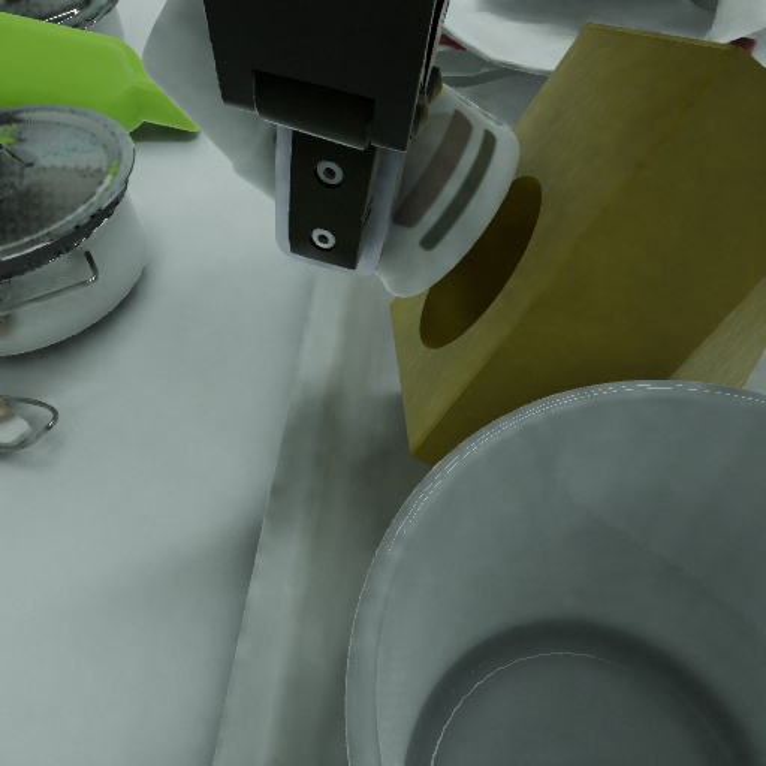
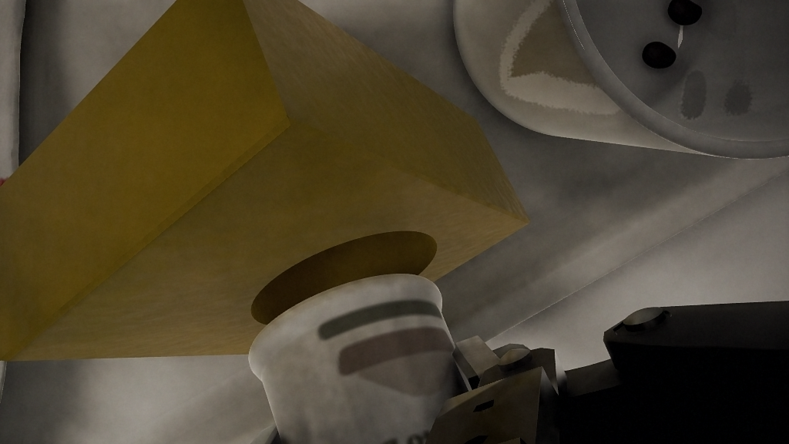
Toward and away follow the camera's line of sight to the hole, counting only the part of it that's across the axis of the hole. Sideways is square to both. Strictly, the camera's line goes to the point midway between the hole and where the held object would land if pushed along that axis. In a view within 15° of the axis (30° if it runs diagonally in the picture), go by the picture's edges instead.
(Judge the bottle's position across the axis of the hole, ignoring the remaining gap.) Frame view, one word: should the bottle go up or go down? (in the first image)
down
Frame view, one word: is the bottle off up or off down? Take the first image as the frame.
up
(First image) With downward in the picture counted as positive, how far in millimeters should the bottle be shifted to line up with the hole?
+5.7 mm
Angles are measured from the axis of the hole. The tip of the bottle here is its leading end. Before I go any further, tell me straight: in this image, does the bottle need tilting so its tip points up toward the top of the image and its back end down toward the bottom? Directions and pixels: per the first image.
Yes
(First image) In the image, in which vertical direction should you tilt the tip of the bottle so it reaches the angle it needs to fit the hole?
Up
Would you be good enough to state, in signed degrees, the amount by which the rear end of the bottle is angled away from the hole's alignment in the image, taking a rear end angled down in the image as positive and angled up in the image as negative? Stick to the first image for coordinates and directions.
-4°
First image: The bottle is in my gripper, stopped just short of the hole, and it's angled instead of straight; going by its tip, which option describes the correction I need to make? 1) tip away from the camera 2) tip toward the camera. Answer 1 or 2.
2
